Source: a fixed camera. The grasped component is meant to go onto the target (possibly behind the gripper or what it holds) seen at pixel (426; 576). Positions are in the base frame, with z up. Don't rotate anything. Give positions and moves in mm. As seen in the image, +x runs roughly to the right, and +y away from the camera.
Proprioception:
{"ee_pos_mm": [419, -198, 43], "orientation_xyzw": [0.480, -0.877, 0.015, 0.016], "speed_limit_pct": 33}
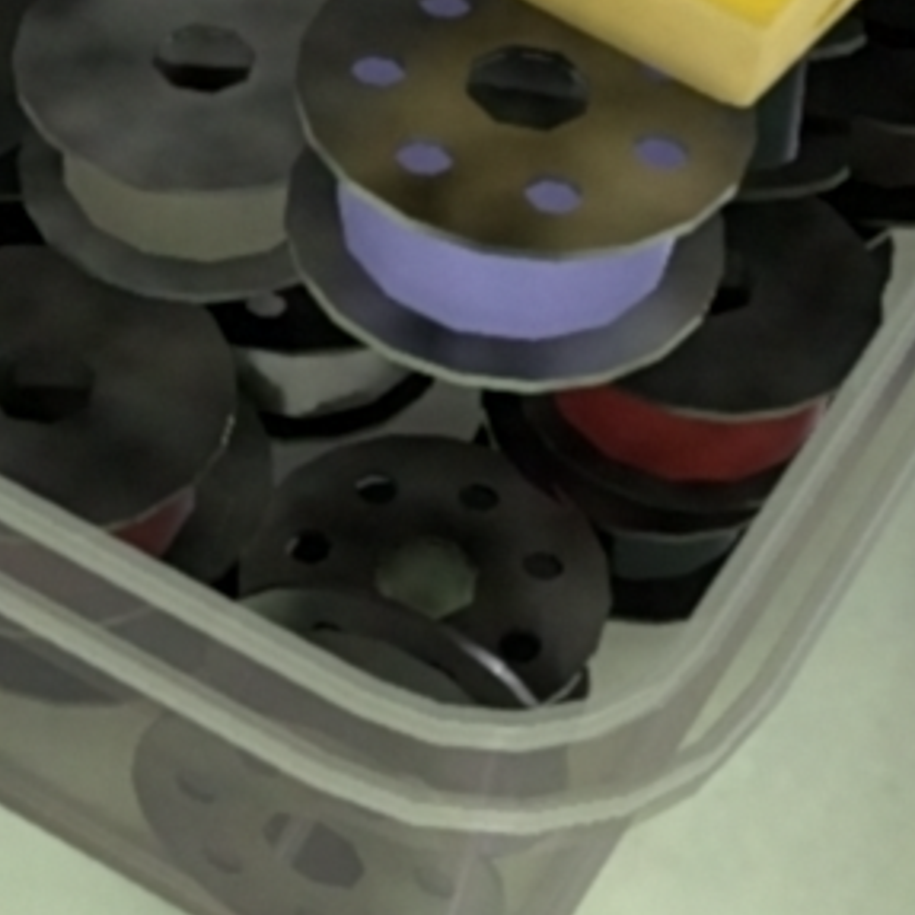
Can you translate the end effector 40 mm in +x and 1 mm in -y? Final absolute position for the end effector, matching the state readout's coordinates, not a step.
[459, -199, 43]
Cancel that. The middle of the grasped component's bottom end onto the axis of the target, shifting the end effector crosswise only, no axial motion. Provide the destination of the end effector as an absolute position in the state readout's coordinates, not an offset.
[418, -197, 43]
